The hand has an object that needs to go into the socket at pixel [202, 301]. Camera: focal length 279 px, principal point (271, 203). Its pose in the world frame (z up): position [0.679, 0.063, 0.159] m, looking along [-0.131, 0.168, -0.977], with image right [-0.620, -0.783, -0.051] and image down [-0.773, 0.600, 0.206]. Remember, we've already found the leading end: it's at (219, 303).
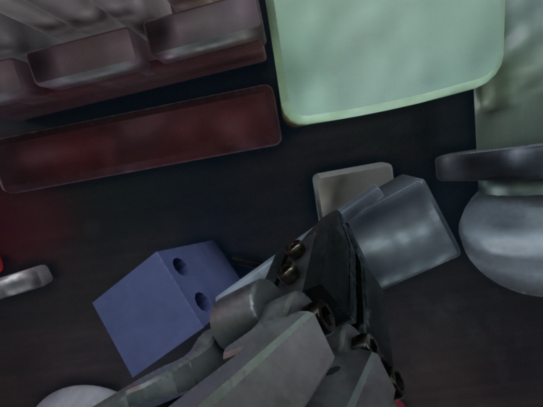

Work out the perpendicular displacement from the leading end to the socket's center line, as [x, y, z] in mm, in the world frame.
[6.6, 0.0, 5.4]

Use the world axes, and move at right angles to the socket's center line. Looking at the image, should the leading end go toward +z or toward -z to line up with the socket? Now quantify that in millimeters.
+z, 5.4 mm

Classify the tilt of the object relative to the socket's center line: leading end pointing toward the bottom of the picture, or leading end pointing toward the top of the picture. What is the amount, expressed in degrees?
0 deg

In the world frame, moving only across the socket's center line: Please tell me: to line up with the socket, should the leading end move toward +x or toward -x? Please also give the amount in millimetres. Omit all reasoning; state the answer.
+x, 6.6 mm

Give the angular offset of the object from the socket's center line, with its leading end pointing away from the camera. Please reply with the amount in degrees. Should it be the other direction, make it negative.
1

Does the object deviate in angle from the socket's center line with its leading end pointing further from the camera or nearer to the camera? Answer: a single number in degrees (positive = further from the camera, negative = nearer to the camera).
1

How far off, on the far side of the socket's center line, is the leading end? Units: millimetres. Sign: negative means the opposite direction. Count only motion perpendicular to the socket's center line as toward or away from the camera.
7.1

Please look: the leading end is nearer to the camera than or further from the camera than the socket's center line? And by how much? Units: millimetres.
Further, 7.1 mm

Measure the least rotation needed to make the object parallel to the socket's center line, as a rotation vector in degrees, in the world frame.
[1, 0, 0]

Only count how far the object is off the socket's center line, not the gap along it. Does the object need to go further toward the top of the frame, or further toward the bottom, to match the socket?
Further toward the top
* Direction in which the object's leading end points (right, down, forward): [-0.78, 0.60, 0.18]
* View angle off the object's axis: 60 deg
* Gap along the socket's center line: 2.3 mm
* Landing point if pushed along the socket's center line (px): (215, 305)
